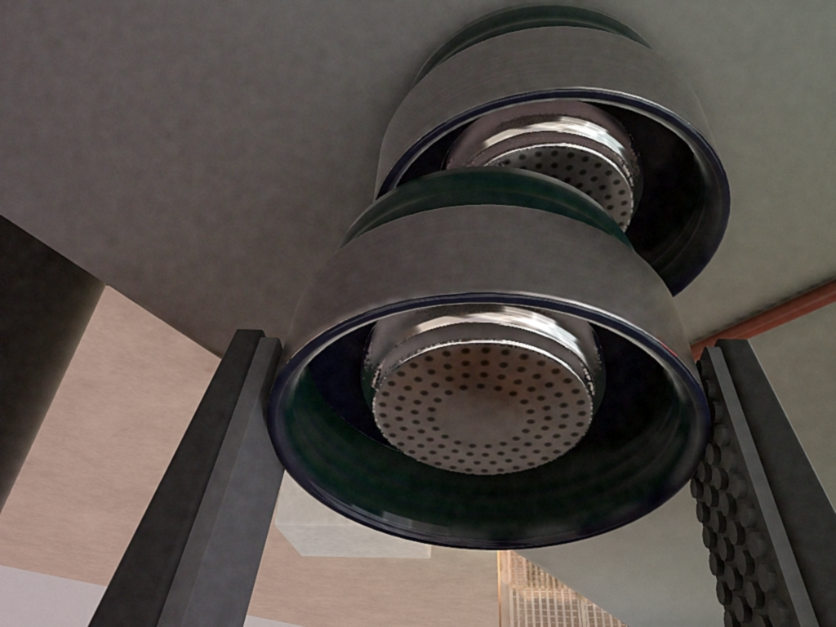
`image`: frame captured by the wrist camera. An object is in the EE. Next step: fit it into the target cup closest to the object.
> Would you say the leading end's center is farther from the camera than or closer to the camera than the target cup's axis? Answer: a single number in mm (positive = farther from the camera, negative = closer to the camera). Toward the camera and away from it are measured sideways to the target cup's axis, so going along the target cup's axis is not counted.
6.0
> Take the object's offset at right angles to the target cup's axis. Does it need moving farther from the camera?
No.
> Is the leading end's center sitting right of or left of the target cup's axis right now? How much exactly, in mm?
12.7 mm left
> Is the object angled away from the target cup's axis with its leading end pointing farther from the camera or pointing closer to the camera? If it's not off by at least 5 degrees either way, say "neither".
Farther
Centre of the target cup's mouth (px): (542, 243)
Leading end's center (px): (481, 295)
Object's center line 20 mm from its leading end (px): (480, 371)
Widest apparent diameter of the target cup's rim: 342 px
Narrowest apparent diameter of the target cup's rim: 235 px
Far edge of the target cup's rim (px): (542, 338)
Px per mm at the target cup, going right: 5.2
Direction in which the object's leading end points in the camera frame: [0.07, -0.70, 0.71]
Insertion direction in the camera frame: [0.05, -0.79, 0.60]
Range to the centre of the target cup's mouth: 12.6 cm
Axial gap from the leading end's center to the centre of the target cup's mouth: 7.3 mm
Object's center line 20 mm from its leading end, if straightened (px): (482, 380)
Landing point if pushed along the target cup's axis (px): (480, 267)
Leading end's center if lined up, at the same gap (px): (545, 271)
